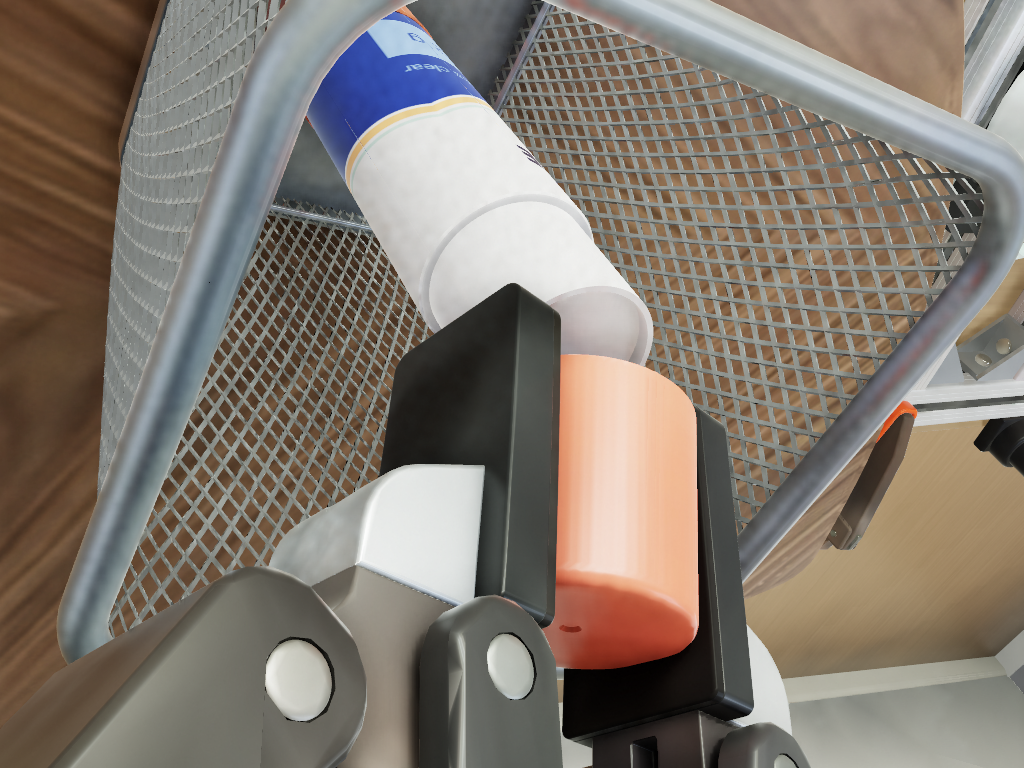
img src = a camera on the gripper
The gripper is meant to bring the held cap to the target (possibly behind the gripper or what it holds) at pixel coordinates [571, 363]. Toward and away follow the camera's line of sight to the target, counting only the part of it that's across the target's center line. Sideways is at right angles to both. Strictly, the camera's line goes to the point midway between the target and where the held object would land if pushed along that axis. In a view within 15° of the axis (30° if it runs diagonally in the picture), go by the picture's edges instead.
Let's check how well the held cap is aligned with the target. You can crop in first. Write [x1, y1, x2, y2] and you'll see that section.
[350, 200, 860, 710]
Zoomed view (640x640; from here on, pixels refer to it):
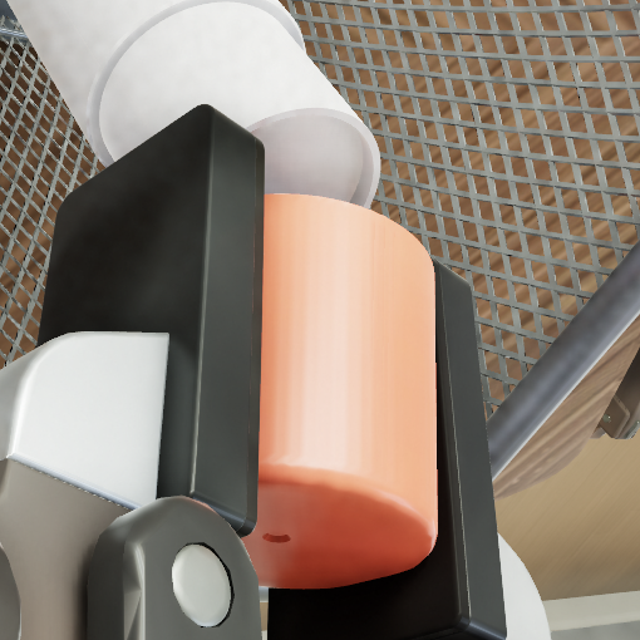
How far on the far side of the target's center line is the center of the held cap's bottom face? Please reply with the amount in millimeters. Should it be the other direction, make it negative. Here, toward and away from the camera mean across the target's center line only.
+0.5
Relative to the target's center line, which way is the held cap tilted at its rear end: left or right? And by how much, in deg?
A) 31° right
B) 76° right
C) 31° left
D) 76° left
C
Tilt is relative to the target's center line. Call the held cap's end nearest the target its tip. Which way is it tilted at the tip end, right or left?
right
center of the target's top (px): (277, 205)
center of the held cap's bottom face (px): (290, 274)
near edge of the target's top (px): (231, 136)
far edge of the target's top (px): (317, 265)
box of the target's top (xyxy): [169, 108, 381, 292]
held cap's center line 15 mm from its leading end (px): (282, 419)
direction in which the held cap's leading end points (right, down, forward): [0.09, -0.83, 0.56]
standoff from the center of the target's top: 7.6 mm
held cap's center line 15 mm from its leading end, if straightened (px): (367, 388)
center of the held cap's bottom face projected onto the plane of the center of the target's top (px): (256, 224)
